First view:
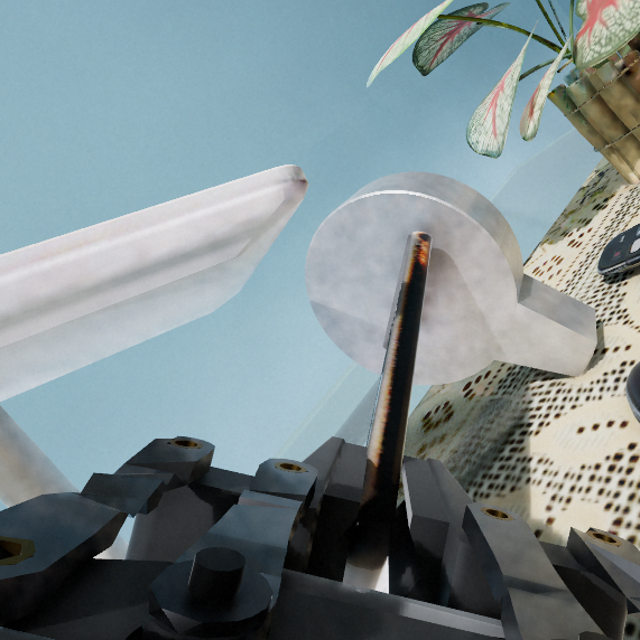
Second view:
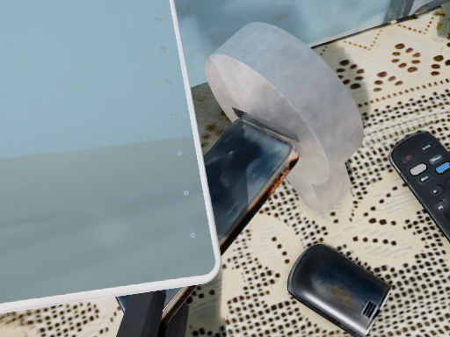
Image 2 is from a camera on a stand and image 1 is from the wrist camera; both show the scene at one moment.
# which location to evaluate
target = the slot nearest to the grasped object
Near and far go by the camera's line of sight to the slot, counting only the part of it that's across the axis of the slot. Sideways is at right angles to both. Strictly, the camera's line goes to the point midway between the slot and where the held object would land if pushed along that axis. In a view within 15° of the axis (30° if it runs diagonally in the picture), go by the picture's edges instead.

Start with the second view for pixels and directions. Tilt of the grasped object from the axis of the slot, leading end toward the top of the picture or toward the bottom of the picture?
up
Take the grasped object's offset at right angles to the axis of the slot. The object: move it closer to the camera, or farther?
Farther
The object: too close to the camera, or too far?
Too close
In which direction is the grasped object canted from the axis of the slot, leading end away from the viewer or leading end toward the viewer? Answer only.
toward
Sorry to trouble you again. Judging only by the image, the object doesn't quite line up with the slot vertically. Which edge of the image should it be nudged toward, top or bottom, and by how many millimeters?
Top, 7.9 mm
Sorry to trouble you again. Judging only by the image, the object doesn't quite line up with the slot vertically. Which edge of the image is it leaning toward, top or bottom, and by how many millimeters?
Bottom, 7.9 mm
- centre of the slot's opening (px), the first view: [403, 298]
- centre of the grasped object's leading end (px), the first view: [409, 287]
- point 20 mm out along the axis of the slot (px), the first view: [393, 315]
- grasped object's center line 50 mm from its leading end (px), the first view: [398, 346]
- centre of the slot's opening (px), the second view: [263, 123]
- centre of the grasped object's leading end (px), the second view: [269, 132]
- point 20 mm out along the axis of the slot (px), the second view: [244, 141]
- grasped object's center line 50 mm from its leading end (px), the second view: [226, 184]
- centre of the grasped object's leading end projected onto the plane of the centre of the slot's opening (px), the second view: [272, 128]
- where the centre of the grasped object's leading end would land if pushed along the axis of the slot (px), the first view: [410, 284]
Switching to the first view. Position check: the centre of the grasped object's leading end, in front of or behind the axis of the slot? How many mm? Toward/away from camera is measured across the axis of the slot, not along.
in front, 10.7 mm
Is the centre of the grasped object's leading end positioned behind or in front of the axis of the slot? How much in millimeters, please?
in front, 10.7 mm
